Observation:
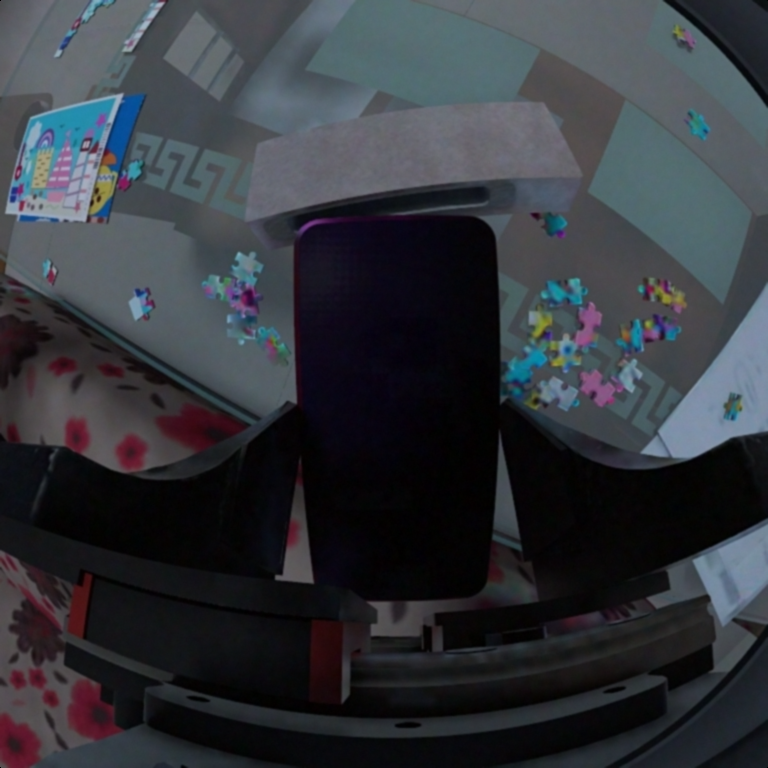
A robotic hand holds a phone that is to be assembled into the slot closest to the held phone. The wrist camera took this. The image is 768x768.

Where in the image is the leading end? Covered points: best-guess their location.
x=394, y=216

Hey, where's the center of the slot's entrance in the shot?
x=387, y=207

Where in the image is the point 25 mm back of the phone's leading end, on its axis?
x=396, y=275

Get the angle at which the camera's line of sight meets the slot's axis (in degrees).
50 degrees

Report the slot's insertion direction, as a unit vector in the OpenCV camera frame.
[-0.08, -0.97, 0.23]

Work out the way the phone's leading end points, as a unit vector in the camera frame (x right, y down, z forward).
[-0.02, -0.99, -0.10]

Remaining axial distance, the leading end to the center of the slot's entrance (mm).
4.2 mm

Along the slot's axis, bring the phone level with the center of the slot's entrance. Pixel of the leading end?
x=393, y=208

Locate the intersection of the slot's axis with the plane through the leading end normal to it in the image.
x=388, y=215

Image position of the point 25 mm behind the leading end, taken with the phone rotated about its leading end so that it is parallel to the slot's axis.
x=401, y=268

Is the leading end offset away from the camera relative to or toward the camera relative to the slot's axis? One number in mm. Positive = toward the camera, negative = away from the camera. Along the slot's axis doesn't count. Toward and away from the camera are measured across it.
-1.3

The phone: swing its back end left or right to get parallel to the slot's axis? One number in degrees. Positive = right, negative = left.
5

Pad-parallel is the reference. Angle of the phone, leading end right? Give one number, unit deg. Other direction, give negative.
0

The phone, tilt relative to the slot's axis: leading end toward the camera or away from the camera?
Toward

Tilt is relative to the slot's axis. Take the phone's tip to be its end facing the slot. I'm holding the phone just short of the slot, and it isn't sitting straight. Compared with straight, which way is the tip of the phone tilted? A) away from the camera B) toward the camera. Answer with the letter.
B

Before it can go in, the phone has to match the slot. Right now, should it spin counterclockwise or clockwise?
counterclockwise
